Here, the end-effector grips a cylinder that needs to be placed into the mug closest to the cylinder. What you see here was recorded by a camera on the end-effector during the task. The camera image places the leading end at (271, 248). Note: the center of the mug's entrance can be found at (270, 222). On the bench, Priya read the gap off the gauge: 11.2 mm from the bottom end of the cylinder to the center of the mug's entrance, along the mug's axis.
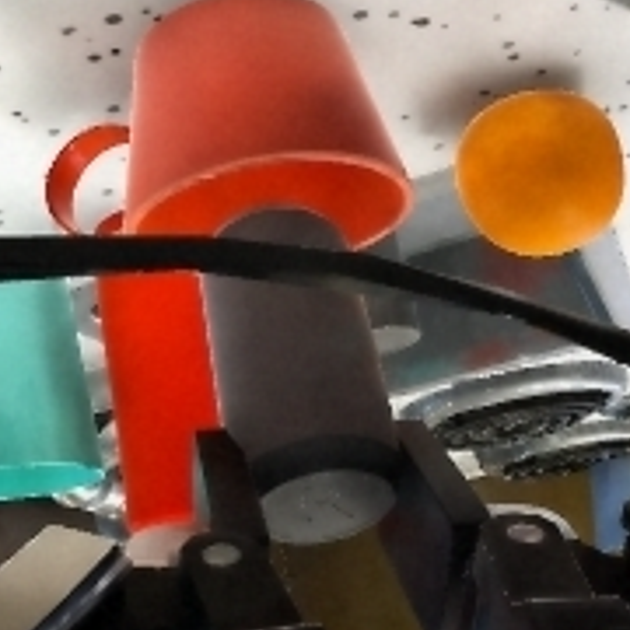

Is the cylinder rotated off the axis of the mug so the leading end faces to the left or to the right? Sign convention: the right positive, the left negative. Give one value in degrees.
-2
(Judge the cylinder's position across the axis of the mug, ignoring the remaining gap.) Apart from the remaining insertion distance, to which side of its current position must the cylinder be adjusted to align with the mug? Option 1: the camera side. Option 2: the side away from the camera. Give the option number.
2
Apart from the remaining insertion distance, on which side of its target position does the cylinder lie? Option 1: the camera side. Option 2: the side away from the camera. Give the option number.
1
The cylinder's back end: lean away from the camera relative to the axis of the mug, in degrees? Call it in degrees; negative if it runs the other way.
-21
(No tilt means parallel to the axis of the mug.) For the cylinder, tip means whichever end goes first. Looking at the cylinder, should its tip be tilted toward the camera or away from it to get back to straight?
toward
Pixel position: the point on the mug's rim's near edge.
(259, 162)
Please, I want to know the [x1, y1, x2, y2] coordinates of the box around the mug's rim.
[134, 158, 402, 272]
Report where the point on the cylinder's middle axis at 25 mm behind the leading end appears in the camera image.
(293, 357)
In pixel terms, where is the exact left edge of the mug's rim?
(136, 245)
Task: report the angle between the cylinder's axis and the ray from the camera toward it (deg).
47 degrees
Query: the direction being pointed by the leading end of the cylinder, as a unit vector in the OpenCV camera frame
[-0.05, -0.79, 0.61]
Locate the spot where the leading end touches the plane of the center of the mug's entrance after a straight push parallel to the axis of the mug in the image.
(262, 193)
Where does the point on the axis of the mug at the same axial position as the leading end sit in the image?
(279, 274)
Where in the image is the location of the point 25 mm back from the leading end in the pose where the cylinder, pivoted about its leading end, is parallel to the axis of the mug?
(293, 381)
